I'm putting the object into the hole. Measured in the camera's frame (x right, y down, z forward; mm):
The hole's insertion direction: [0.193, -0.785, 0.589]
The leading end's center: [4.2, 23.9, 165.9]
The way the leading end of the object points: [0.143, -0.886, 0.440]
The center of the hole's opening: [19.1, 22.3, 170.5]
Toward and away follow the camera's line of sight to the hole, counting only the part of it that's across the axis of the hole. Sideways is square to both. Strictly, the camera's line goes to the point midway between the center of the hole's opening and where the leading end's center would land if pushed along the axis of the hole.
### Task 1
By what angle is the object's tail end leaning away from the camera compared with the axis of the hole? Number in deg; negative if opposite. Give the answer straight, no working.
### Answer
+10.3
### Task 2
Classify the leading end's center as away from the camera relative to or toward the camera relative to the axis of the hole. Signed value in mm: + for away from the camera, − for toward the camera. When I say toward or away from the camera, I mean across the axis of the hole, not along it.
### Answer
-2.3
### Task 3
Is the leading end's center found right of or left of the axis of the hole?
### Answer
left
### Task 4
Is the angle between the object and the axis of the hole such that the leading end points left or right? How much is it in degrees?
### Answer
left, 3.0°
